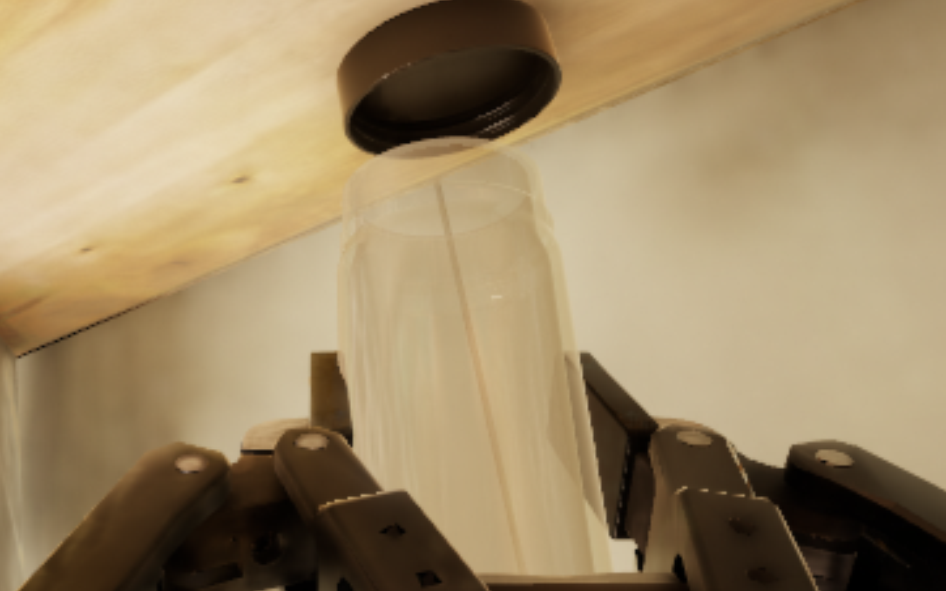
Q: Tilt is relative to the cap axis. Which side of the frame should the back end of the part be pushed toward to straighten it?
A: Right

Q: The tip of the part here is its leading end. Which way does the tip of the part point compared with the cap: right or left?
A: Right

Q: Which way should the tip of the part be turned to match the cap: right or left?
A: Left

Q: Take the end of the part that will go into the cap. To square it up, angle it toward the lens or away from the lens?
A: Toward the lens

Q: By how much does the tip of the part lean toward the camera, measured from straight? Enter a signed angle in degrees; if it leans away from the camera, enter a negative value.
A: -10°

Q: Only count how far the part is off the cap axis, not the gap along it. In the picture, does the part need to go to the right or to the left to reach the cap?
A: It needs to go to the right.

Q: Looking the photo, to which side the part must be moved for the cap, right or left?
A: Right
